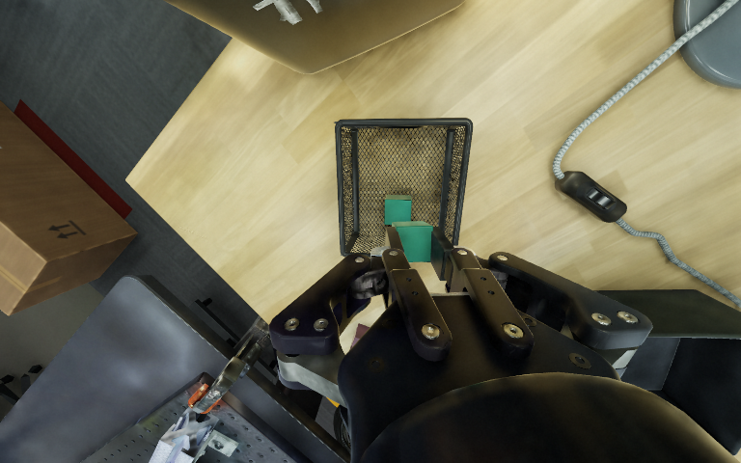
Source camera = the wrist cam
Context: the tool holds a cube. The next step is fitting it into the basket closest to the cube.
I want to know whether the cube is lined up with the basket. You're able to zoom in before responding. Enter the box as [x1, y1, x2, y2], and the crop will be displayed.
[290, 90, 630, 430]
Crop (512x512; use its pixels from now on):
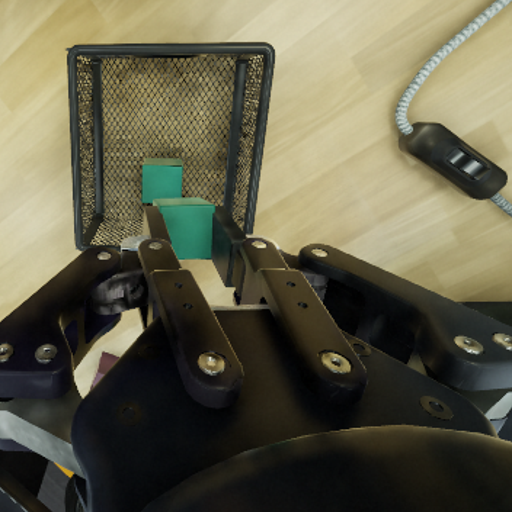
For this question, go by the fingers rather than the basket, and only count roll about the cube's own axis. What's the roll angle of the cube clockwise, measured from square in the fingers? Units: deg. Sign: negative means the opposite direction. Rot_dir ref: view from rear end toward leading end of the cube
0
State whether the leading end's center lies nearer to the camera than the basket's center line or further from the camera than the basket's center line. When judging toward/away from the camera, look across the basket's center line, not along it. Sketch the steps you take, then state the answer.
Leading end at (176, 222), basket at (163, 160)
Gap along the axis ≈ 10.6 mm
Pushed straight in, it lands at (176, 215)
Its miss has a component of 54.7 px further from the camera
Scale that way ≈ 1.79 px/mm
Offset = 54.7 / 1.79 = 30.6 mm
Answer: Further
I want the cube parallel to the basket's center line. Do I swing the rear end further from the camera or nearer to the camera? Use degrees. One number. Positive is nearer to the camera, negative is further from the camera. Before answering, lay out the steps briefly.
Leading end at (176, 222)
20 mm back along its center line: (183, 230)
If it were straight, that would be at (177, 236)
The difference has a component of 5.7 px nearer to the camera
At about 1.97 px/mm, that's 5.7 / 1.97 = 2.9 mm
Its rear end leans asin(2.9 / 20) = 8° that way, so its leading end points further from the camera
Answer: -8
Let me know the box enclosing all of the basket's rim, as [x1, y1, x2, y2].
[74, 51, 266, 254]
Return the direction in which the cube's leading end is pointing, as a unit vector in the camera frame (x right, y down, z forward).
[-0.03, -0.18, 0.98]
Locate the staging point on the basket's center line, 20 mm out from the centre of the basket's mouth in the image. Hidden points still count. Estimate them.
(162, 168)
